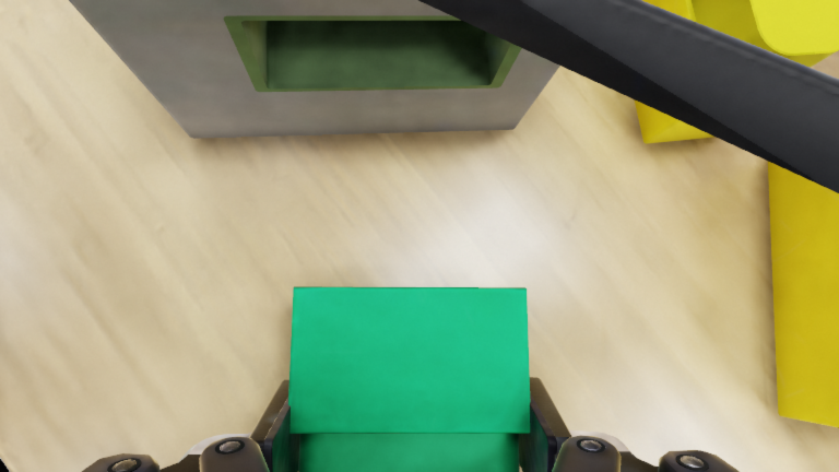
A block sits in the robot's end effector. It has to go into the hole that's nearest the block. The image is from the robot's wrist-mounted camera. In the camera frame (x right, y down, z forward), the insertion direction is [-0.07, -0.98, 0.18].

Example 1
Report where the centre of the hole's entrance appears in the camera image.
(383,57)
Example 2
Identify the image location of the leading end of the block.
(410,290)
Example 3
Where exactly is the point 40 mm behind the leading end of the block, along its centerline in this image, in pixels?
(409,431)
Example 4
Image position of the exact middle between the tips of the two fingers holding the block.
(409,407)
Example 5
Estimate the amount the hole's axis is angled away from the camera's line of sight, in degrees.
60.2 degrees
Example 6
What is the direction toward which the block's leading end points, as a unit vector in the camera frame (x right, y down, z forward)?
[0.00, -0.99, 0.17]
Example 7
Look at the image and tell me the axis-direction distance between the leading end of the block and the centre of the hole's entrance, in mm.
57.3 mm
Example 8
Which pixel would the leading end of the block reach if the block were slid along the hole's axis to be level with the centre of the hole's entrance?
(398,111)
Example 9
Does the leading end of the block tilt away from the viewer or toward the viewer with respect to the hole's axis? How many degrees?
Toward, 1.0 degrees
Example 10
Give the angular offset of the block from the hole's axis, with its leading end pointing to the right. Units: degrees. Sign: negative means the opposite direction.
4.2
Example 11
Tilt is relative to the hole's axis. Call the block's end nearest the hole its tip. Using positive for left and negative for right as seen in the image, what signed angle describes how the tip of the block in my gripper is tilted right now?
-4.2°
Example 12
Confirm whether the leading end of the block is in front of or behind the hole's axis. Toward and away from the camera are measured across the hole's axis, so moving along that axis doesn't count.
Behind
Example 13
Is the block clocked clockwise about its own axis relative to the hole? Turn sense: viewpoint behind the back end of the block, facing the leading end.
No
